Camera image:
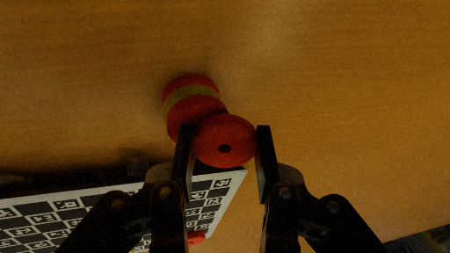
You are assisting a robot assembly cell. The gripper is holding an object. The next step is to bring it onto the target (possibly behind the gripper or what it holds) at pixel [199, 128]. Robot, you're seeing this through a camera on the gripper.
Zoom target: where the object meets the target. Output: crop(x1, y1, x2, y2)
crop(130, 30, 290, 190)
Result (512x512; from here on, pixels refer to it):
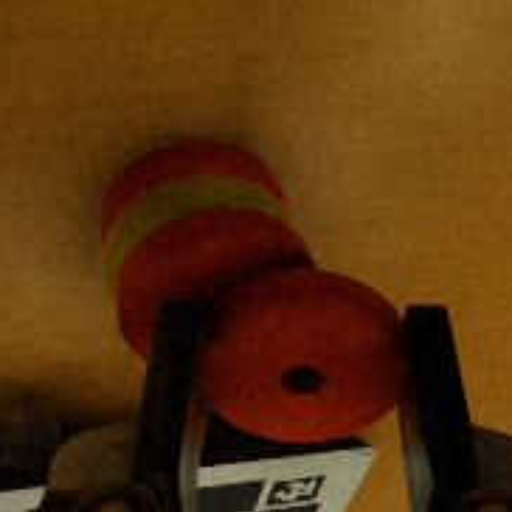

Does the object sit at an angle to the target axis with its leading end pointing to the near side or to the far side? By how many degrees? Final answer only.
8 deg to the far side

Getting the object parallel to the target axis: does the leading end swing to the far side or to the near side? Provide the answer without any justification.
Near side

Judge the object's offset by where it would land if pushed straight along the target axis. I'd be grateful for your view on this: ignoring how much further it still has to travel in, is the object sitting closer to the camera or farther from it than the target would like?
farther

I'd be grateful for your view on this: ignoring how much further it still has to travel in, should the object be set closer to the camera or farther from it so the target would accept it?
closer

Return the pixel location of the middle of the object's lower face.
x=302, y=342

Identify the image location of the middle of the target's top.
x=223, y=314

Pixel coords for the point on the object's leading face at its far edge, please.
x=316, y=408

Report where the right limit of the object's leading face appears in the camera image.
x=405, y=329

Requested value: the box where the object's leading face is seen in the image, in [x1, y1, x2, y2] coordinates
[200, 264, 406, 408]

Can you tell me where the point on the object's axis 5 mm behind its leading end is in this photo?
x=302, y=362

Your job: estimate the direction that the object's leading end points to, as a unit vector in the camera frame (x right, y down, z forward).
[0.00, -0.69, 0.72]

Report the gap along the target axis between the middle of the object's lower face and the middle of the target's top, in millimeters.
7.5

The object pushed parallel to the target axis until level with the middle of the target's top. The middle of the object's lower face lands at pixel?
x=292, y=312
